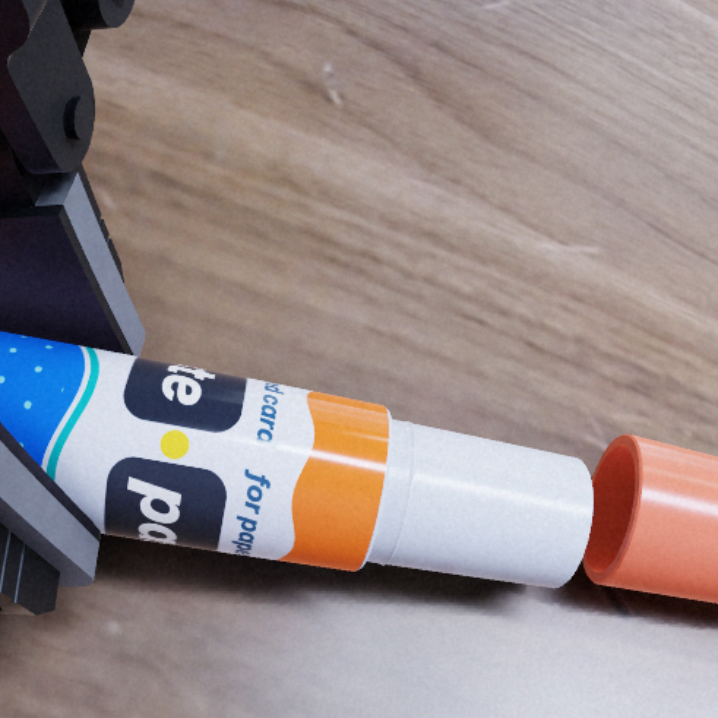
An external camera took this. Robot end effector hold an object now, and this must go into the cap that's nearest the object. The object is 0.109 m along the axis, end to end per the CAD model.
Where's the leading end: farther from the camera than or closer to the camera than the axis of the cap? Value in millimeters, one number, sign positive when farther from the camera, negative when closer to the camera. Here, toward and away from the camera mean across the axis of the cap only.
-3.1
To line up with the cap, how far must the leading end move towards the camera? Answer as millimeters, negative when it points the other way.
-3.1
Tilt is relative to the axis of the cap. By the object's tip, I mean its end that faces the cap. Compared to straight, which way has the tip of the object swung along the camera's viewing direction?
Away from the camera
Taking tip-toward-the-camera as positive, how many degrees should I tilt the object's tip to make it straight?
6 degrees
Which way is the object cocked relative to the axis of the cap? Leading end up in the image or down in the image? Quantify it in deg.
Up, 1°
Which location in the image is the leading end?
(564, 522)
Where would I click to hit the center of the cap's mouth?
(608, 508)
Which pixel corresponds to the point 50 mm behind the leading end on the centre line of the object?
(245, 466)
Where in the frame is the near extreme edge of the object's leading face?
(591, 529)
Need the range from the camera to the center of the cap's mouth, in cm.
14.6 cm
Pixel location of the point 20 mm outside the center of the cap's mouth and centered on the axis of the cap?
(491, 484)
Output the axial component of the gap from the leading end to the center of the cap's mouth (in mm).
7.9 mm
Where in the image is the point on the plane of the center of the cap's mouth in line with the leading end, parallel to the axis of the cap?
(610, 531)
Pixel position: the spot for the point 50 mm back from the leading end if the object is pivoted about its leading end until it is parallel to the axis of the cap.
(246, 461)
